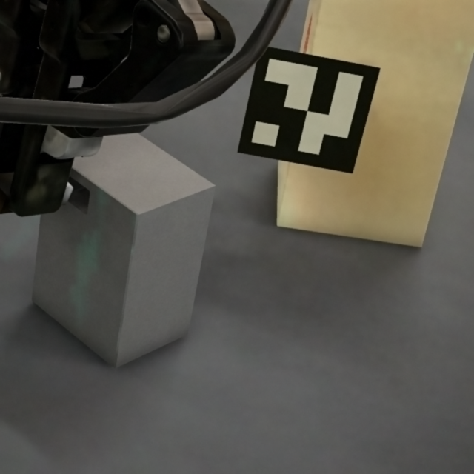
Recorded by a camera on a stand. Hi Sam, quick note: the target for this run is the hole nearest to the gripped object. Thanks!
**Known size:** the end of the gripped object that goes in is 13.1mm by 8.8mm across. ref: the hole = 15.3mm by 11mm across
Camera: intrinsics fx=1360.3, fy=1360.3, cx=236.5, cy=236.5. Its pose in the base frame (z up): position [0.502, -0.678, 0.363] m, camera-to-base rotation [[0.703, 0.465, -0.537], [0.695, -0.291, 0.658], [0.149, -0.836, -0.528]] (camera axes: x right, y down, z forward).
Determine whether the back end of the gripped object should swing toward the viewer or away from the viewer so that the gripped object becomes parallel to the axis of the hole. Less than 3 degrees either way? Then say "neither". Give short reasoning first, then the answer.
Leading end at (59, 186)
20 mm back along its center line: (18, 191)
If it were straight, that would be at (17, 200)
The difference has a component of 3.5 px toward the viewer
At about 1.51 px/mm, that's 3.5 / 1.51 = 2.3 mm
Its back end leans asin(2.3 / 20) = 7° that way, so its leading end points away from the viewer
Answer: away

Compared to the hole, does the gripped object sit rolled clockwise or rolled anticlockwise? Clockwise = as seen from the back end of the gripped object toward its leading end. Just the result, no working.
clockwise

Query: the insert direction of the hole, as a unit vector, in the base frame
[0.00, 1.00, 0.00]

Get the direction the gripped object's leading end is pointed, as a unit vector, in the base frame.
[0.01, 0.98, -0.19]

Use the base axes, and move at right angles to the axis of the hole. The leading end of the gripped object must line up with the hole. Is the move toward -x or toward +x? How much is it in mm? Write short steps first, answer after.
Move toward the bottom of the picture ≈ 4.7 mm, along [0.63, 0.00, -0.78]
Move away from the viewer ≈ -1.6 mm, along [-0.78, 0.00, -0.63]
x: 4.7 × 0.63 + -1.6 × -0.78 = 4.2 mm
Answer: 4.2 mm +x

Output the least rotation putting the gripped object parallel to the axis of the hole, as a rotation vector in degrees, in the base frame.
[11, 0, 0]

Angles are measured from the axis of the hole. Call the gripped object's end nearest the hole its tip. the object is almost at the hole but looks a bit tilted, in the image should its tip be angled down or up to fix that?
its tip should be angled up.

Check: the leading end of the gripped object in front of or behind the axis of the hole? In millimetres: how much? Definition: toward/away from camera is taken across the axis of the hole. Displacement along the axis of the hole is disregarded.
1.6 mm behind

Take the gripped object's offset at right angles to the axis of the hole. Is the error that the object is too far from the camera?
Yes

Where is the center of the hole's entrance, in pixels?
(75, 193)

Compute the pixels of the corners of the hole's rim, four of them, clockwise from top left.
(64, 172), (90, 191), (87, 215), (61, 196)

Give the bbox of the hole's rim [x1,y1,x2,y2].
[61, 172, 90, 215]

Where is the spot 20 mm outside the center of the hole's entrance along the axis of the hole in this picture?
(33, 208)

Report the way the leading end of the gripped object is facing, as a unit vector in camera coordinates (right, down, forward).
[0.66, -0.12, 0.74]

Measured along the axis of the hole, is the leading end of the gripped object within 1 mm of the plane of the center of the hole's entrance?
no

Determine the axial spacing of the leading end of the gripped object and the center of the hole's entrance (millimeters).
4.7

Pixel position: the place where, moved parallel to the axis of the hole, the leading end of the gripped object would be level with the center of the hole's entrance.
(69, 182)

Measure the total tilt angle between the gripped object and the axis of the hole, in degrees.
11
